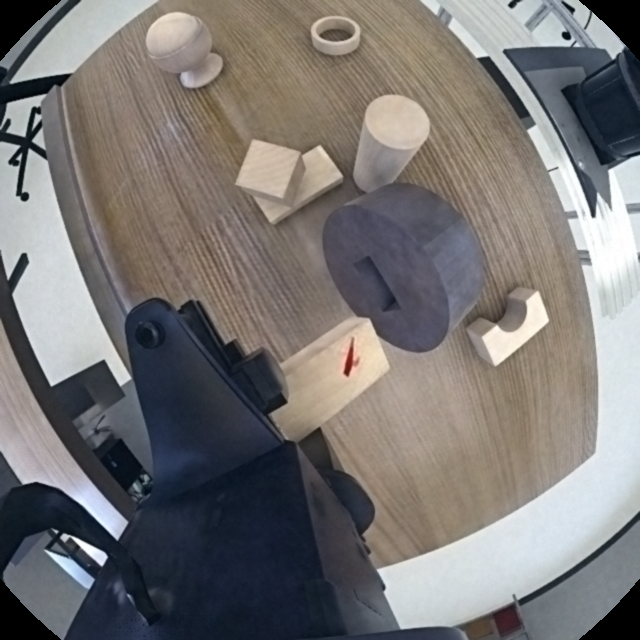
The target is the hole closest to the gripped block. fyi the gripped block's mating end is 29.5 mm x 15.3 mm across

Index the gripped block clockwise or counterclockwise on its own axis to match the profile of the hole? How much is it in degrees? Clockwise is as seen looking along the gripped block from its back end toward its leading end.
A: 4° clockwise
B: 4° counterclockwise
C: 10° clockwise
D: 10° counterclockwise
D
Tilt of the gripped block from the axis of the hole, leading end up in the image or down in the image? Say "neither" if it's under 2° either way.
Down
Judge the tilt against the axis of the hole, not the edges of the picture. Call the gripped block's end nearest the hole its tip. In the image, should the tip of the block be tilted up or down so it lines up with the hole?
up
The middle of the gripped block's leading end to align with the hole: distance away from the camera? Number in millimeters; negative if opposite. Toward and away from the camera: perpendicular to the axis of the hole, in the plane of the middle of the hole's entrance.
1.3
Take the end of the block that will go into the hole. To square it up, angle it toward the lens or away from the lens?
Toward the lens
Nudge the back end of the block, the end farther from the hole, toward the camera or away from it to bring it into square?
Away from it
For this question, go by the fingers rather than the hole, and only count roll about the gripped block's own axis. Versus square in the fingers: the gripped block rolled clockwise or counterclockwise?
Clockwise
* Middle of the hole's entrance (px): [376, 285]
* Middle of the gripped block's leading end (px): [371, 341]
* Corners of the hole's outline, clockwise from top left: [352, 263], [368, 255], [401, 309], [382, 312]
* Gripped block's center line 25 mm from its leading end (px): [333, 371]
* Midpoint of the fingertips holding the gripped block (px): [279, 412]
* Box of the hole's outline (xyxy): [352, 255, 401, 312]
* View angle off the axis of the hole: 58°
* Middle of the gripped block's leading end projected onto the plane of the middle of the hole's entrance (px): [402, 315]
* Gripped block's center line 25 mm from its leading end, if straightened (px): [333, 373]
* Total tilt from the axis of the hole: 5°
